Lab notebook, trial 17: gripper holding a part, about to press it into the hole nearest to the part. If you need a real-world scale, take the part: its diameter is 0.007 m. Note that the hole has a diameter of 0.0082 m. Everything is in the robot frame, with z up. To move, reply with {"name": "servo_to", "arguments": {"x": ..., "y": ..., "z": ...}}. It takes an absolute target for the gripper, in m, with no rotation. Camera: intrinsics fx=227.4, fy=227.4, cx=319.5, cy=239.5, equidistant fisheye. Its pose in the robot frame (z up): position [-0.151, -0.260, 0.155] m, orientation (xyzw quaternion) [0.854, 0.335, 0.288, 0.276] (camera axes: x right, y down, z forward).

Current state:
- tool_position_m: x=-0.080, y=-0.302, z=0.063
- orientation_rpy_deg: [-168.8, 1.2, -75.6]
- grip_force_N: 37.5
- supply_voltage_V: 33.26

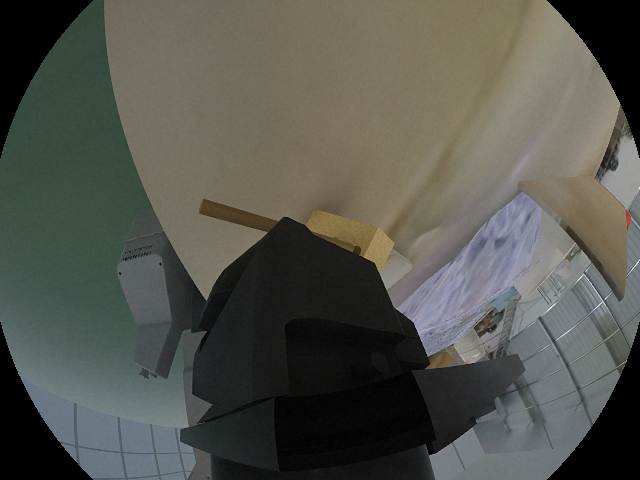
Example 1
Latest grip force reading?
37.5 N
